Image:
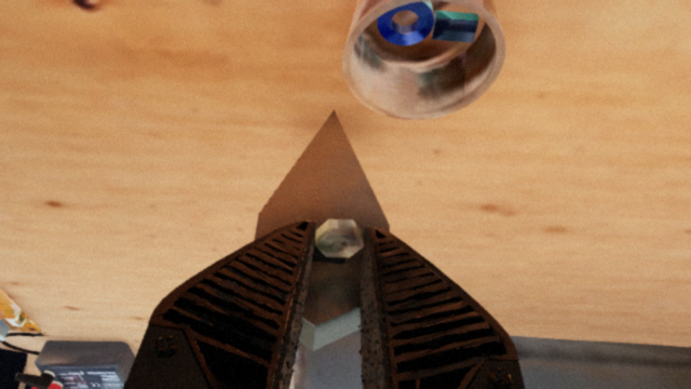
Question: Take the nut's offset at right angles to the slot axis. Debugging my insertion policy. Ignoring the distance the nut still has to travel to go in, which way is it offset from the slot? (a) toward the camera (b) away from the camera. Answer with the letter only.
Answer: a

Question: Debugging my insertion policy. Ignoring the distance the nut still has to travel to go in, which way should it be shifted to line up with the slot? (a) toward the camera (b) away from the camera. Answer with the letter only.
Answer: b

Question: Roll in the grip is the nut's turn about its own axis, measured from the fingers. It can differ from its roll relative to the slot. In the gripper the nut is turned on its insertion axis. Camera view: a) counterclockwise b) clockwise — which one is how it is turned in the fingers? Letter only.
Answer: a

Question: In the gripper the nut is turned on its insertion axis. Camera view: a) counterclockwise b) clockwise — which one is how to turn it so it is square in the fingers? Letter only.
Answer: b

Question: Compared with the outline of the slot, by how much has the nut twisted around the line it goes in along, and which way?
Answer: Anticlockwise, 5°.

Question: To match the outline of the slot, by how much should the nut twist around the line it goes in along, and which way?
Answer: Clockwise, 5°.

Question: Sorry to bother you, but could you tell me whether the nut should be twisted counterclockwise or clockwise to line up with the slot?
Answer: Clockwise

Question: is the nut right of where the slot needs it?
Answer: yes

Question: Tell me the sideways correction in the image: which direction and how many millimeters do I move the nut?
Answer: Left, 4.4 mm
